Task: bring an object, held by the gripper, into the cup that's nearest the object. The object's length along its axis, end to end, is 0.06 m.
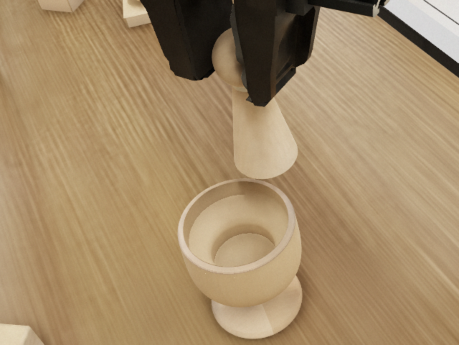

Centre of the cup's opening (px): (235, 222)
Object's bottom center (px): (265, 154)
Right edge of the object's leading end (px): (297, 146)
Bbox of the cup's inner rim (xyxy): [183, 182, 288, 267]
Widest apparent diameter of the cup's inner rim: 107 px
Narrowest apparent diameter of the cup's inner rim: 83 px
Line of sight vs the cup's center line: 40°
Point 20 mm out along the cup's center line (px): (225, 189)
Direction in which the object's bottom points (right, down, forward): [0.20, 0.63, 0.75]
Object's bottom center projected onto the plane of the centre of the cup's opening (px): (273, 187)

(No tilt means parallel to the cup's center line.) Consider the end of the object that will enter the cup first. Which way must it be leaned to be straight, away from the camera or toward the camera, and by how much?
Toward the camera, 2°

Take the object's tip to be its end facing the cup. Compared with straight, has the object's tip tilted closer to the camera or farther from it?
Farther from the camera.

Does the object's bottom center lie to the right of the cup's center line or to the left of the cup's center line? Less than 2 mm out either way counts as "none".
Right

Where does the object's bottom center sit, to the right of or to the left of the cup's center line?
Right

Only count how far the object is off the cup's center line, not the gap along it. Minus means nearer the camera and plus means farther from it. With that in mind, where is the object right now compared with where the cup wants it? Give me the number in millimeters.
+12.8 mm
